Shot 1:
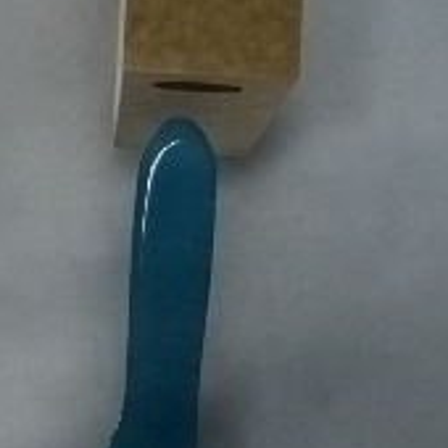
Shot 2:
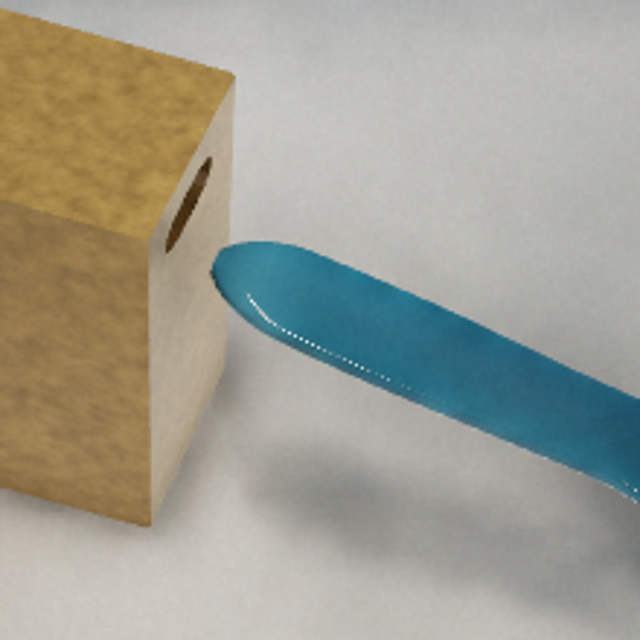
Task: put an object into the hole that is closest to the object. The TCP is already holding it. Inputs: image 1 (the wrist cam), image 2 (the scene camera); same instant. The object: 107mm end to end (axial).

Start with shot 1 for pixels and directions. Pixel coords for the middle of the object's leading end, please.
[181, 118]
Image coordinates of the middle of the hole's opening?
[198, 87]
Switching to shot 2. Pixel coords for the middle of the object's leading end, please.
[215, 260]
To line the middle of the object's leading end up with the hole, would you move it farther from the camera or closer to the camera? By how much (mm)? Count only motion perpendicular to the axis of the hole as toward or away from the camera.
2.2 mm closer
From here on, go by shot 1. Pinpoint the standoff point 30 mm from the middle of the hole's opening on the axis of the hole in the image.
[189, 280]
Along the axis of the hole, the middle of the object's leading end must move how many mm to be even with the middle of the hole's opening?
3.6 mm
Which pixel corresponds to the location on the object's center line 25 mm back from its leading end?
[171, 275]
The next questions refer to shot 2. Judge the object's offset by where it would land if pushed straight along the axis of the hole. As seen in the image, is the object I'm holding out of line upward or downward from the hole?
downward
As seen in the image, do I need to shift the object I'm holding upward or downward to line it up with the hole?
upward
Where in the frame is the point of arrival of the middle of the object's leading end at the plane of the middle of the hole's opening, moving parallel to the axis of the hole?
[182, 251]
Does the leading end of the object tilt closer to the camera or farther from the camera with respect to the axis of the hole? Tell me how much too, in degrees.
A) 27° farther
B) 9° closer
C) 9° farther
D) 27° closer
B
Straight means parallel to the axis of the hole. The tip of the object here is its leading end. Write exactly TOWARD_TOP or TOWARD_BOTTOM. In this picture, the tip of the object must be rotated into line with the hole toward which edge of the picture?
TOWARD_BOTTOM
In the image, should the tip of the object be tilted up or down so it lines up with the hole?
down
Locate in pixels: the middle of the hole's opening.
[189, 203]
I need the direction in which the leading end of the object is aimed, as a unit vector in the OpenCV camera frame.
[-0.91, -0.38, -0.15]
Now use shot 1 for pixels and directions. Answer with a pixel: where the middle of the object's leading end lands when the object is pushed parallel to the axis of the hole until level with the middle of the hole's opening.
[182, 96]
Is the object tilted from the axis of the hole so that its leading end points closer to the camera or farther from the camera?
closer
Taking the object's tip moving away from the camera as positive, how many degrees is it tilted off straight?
-12°
